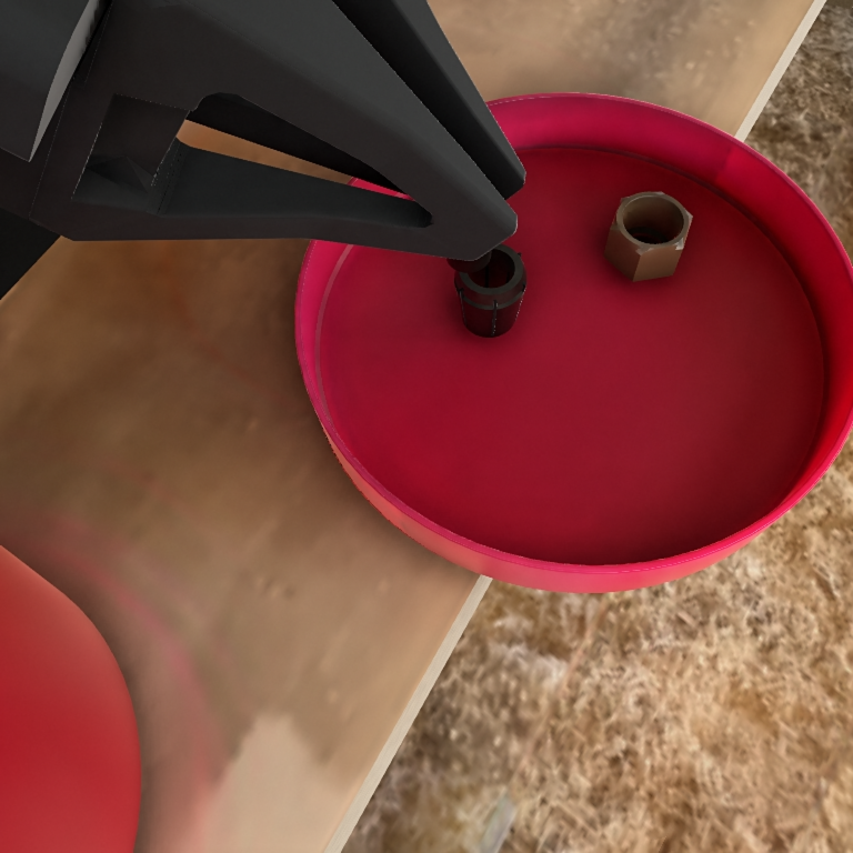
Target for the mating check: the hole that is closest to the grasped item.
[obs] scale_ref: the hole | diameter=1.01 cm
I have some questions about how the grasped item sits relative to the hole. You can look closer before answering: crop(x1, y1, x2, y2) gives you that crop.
crop(400, 220, 560, 380)
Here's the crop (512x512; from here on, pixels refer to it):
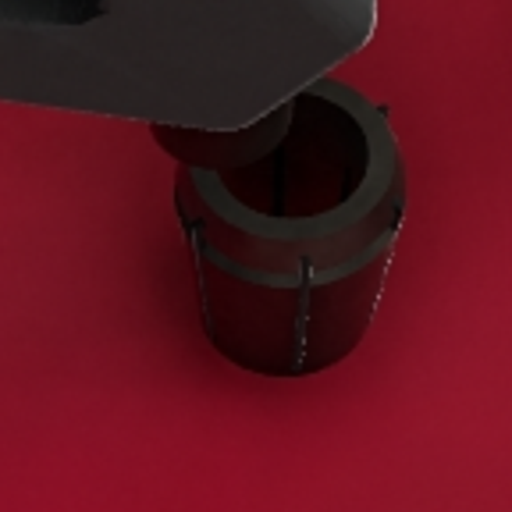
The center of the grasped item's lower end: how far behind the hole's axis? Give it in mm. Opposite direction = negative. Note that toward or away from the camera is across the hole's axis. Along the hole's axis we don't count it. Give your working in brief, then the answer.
Leading end at (219, 112), hole at (291, 154)
Gap along the axis ≈ 2.9 mm
Pushed straight in, it lands at (219, 139)
Its miss has a component of 13.9 px away from the viewer
Scale that way ≈ 12.35 px/mm
Offset = 13.9 / 12.35 = 1.1 mm
Answer: 1.1
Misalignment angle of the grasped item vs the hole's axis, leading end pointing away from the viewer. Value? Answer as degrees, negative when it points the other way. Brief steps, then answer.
If it were straight, the grasped item would be seen about 37° from end-on
It's seen about 36° from end-on
Its back end leans 37 - 36 = 1° toward the viewer, so its leading end points away from the viewer
Answer: 1
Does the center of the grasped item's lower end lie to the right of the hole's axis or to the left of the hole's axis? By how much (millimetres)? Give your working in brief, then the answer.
Leading end at (219, 112), hole at (291, 154)
Gap along the axis ≈ 2.9 mm
Pushed straight in, it lands at (219, 139)
Its miss has a component of 72.4 px to the left
Scale that way ≈ 15.14 px/mm
Offset = 72.4 / 15.14 = 4.8 mm
Answer: Left, 4.8 mm
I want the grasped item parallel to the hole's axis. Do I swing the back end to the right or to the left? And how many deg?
Right, 1°
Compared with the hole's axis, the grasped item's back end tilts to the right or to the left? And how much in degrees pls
Left, 1°
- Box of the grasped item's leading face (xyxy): [146, 52, 293, 173]
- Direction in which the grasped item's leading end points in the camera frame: [0.06, 0.41, 0.91]
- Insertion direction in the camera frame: [0.04, 0.43, 0.90]
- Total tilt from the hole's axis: 2°
